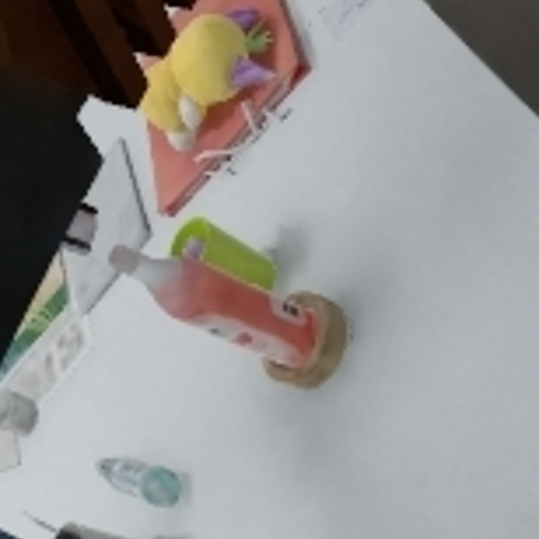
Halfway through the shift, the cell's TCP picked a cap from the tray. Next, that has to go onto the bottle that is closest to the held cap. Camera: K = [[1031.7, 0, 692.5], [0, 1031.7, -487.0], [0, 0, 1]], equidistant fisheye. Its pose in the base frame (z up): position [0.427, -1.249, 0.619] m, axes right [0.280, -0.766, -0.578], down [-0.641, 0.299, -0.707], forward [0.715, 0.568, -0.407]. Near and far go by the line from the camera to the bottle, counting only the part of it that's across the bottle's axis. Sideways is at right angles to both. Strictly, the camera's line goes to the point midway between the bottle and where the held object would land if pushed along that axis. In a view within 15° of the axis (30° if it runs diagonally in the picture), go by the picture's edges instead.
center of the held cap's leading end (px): (89, 231)
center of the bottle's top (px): (115, 254)
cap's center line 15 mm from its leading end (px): (73, 224)
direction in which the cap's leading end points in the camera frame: [0.62, 0.65, 0.44]

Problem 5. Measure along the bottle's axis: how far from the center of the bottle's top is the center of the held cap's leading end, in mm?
Can't tell exactly at this size: roughly 0 to 82 mm. A closer look would settle it.
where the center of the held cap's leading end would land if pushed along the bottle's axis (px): (119, 247)

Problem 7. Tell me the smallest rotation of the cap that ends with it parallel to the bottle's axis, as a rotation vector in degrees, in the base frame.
[2, 4, 0]

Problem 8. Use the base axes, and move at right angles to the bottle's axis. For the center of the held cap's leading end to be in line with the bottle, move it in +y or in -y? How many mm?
Unclear from this view: probably between 24.0 mm -y and 4.0 mm +y. A closer look or another angle would help.

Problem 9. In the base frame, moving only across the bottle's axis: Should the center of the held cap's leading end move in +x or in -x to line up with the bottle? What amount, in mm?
Unclear from this view: probably between 15.0 mm -x and 0.0 mm. A closer look or another angle would help.

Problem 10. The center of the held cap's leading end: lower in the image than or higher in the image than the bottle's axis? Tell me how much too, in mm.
Unclear from this view: somewhere between 15.0 mm higher and 1.0 mm higher. I'd look again from closer, or from another side.
